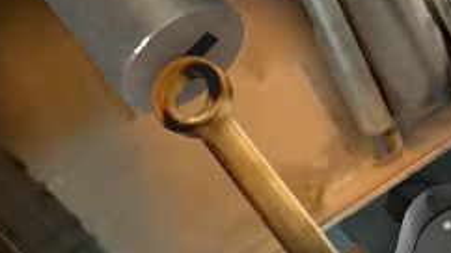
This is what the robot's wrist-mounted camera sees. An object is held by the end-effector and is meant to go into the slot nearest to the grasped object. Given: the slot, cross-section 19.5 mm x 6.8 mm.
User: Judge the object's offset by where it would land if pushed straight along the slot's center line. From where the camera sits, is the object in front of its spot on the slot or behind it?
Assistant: in front

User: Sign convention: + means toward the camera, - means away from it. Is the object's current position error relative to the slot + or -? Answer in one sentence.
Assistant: The error is +.

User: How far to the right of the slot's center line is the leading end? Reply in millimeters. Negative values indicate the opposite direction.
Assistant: -4.1

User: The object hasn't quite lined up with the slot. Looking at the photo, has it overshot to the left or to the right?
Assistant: It has overshot to the left.

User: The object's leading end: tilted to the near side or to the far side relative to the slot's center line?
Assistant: far side
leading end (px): (172, 71)
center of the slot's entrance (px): (186, 62)
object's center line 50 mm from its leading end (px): (290, 223)
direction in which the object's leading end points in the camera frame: [-0.60, -0.74, 0.29]
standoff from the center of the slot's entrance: 1.1 mm
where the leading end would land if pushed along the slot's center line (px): (169, 68)
